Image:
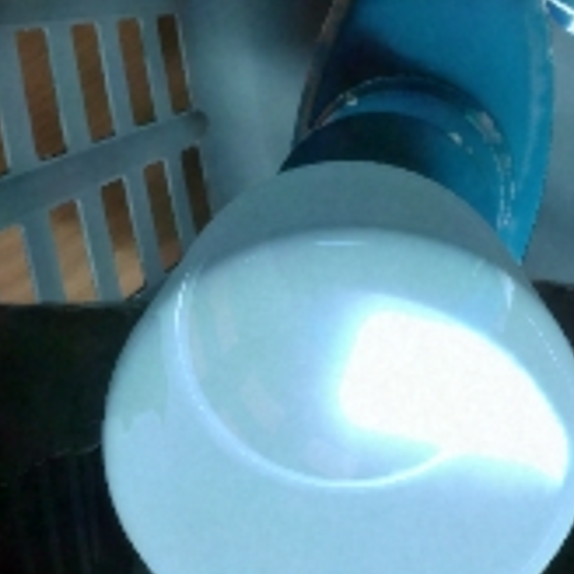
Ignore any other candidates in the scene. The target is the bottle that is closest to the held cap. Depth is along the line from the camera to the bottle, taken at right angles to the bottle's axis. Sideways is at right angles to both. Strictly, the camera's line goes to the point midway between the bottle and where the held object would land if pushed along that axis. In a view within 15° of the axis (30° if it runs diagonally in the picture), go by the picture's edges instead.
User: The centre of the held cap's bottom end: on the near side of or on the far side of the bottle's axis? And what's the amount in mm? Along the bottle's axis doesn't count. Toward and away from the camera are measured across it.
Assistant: far side, 4.9 mm
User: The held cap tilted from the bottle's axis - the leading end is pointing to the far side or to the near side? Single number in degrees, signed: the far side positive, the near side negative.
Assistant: 5
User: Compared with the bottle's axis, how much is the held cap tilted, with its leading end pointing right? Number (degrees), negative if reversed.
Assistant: -8
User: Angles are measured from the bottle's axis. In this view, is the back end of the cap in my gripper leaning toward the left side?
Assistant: No
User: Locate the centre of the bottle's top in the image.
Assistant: (378, 230)
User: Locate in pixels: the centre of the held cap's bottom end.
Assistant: (348, 337)
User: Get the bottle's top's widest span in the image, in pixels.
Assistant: 235 px
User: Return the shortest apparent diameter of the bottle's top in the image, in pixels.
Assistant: 224 px
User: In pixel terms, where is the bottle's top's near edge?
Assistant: (431, 125)
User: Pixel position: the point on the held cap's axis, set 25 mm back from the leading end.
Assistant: (346, 461)
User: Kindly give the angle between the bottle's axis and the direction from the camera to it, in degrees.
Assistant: 16 degrees
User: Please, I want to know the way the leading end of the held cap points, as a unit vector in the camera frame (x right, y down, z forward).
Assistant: [0.03, -0.19, 0.98]
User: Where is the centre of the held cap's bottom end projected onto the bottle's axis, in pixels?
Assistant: (350, 281)
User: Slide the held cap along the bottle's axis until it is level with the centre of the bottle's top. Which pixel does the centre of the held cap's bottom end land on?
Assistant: (377, 277)
